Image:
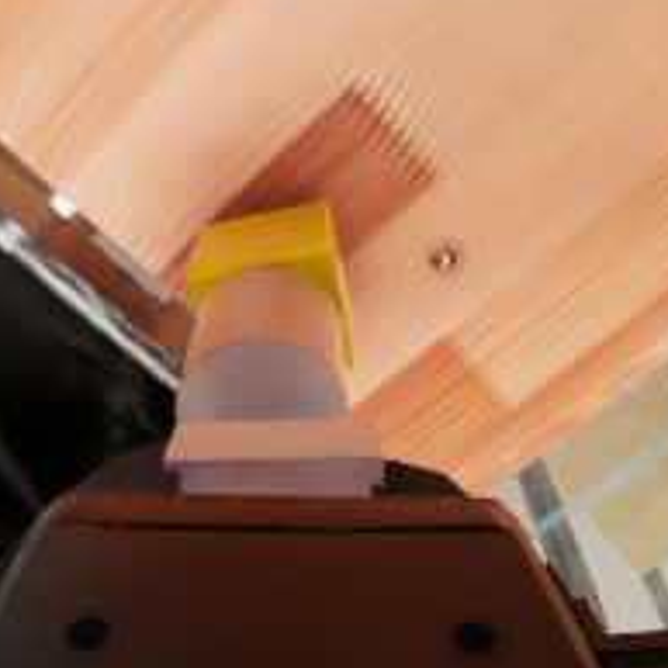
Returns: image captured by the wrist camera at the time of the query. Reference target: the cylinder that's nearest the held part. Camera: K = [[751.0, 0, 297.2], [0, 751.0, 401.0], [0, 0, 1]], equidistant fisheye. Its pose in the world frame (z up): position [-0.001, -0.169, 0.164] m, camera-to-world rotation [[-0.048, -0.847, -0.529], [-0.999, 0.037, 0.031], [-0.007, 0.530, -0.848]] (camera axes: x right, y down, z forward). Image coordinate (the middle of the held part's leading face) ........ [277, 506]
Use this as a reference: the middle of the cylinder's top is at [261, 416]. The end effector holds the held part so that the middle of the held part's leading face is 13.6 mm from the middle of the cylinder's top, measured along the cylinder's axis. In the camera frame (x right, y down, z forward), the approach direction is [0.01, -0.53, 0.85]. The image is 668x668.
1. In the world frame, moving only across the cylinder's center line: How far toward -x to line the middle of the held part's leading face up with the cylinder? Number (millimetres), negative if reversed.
-8.0
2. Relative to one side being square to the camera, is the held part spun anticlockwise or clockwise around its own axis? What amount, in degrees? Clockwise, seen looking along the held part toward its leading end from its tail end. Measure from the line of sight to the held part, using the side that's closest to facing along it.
4° anticlockwise
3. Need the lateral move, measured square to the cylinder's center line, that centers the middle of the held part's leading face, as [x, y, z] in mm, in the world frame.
[8.0, 2.6, 0.0]
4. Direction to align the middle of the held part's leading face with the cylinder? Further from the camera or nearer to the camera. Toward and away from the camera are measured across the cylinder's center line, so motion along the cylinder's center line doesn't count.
Nearer
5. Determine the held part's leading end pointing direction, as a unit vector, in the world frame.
[-0.22, 0.02, -0.98]
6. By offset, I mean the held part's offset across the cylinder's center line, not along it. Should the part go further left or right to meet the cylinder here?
left
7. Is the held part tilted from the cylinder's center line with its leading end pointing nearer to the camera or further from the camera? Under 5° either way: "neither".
Further
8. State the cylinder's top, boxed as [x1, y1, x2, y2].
[174, 338, 348, 485]
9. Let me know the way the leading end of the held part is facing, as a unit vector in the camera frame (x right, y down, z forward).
[-0.01, -0.33, 0.94]
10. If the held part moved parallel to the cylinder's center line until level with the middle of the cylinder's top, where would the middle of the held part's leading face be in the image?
[279, 455]
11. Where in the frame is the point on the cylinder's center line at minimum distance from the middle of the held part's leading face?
[256, 466]
